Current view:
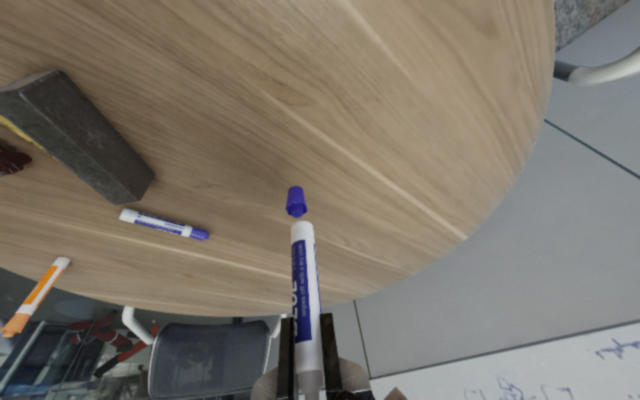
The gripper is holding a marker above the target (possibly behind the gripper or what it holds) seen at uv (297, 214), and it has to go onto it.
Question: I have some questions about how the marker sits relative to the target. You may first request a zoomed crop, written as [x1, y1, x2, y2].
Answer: [250, 190, 350, 290]
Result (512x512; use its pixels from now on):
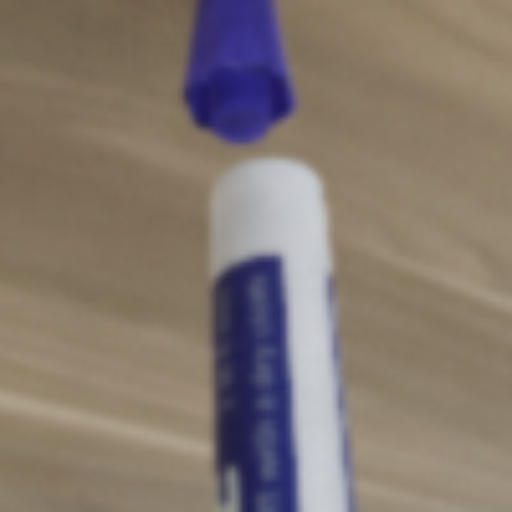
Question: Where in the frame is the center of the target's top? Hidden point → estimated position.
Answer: (241, 127)
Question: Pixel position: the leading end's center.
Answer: (267, 192)
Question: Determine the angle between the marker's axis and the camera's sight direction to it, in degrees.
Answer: 52
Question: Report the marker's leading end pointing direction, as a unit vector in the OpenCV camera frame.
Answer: [-0.10, -0.71, 0.70]
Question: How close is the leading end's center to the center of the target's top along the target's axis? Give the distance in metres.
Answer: 0.0186 m
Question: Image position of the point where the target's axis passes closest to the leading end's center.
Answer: (246, 217)
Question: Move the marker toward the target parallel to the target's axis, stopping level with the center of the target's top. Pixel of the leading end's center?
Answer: (260, 101)
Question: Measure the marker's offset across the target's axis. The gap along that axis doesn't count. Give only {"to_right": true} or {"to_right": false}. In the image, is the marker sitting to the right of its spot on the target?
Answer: {"to_right": true}
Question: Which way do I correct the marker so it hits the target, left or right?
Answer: left
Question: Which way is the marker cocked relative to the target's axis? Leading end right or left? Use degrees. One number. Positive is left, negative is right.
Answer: -1
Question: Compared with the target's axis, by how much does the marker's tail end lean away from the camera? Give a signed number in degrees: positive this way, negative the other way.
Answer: -1
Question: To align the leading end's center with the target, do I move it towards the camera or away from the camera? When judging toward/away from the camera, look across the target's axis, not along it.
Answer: Away
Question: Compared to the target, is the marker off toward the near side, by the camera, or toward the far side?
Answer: Toward the near side, 6.2 mm.
